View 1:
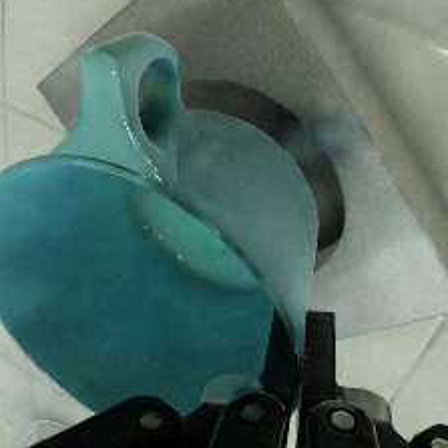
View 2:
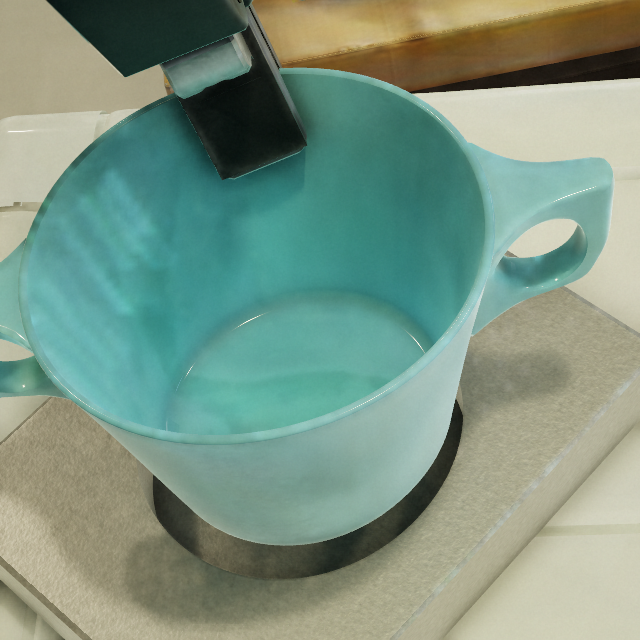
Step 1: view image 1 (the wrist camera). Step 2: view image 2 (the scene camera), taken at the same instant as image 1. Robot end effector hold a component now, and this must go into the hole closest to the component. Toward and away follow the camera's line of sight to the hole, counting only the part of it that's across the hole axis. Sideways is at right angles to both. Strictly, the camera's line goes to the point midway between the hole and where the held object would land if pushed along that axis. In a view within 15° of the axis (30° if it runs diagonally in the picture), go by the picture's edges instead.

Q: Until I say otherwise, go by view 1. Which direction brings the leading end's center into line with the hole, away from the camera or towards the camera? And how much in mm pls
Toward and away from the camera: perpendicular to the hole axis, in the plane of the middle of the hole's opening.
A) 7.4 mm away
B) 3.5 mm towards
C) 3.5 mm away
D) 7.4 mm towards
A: B

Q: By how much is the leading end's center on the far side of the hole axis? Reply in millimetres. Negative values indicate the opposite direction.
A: 3.5

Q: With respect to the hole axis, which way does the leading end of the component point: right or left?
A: left

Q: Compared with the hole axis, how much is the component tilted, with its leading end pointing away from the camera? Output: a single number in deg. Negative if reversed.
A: 2

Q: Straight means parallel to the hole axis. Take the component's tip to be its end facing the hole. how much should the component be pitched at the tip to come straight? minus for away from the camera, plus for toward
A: +2°

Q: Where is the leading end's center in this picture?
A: (220, 201)

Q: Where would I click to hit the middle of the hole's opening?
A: (232, 190)

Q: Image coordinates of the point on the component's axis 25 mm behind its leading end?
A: (186, 244)

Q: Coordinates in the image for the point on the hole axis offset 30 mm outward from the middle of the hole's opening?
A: (186, 239)

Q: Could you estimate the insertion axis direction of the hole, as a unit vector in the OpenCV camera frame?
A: [0.43, -0.49, 0.76]

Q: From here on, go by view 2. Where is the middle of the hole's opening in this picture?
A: (299, 424)

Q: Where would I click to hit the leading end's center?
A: (309, 420)

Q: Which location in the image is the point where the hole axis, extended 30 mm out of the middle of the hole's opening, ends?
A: (278, 355)

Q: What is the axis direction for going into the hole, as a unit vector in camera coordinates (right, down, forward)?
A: [0.14, 0.56, 0.82]

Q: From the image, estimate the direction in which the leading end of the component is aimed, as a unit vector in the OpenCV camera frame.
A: [0.15, 0.61, 0.78]

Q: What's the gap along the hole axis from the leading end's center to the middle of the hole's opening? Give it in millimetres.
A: 4.5 mm

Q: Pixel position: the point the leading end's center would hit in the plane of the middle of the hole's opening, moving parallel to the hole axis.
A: (311, 430)

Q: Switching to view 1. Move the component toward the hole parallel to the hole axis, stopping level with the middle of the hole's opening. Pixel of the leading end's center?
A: (226, 195)
